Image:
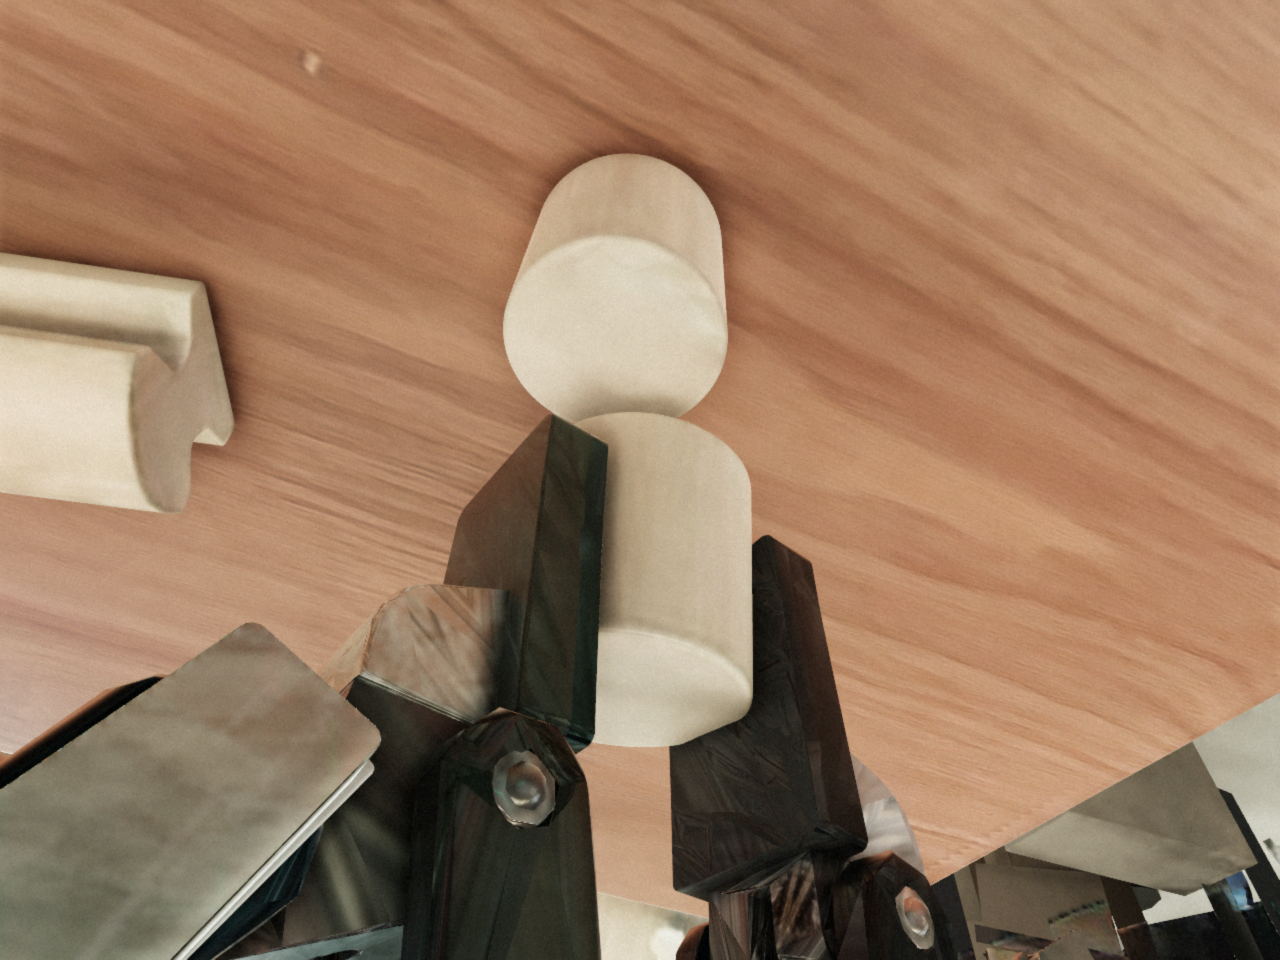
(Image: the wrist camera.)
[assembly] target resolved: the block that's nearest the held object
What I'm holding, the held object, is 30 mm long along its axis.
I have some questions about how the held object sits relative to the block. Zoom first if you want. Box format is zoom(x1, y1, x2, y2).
zoom(280, 20, 1060, 800)
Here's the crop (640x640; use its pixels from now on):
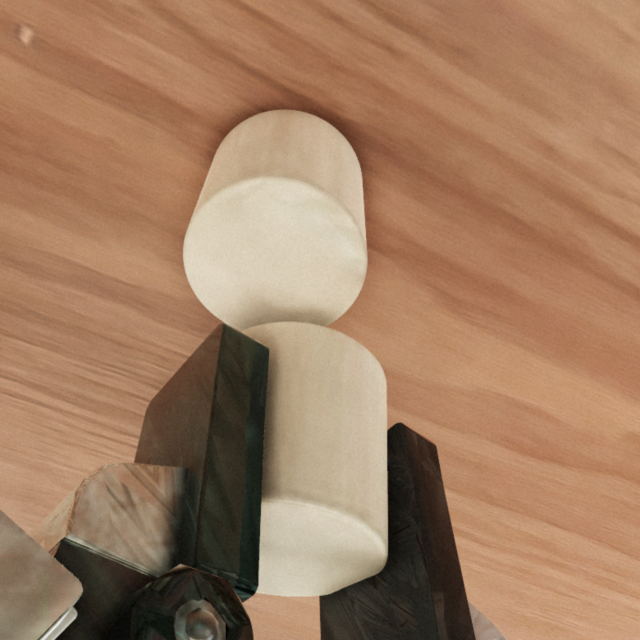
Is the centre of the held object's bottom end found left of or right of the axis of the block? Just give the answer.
Right
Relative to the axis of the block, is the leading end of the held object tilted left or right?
Right
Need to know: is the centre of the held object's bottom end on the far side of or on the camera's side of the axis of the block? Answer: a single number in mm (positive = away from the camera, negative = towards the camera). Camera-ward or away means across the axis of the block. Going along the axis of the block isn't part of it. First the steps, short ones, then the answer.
Leading end at x=297, y=383, block at x=274, y=266
Gap along the axis ≈ 8.3 mm
Pushed straight on, it lands at x=298, y=351
Its miss has a component of 81.8 px away from the camera
Scale that way ≈ 5.02 px/mm
Offset = 81.8 / 5.02 = 16.3 mm
Answer: 16.3
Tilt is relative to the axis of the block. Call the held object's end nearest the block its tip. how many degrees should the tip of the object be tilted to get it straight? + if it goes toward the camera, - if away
-8°
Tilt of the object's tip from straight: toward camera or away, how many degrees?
Toward, 8°
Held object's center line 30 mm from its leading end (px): x=278, y=555
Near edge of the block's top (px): x=280, y=178
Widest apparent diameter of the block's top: 186 px
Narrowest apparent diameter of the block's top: 160 px
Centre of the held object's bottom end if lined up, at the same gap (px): x=271, y=296
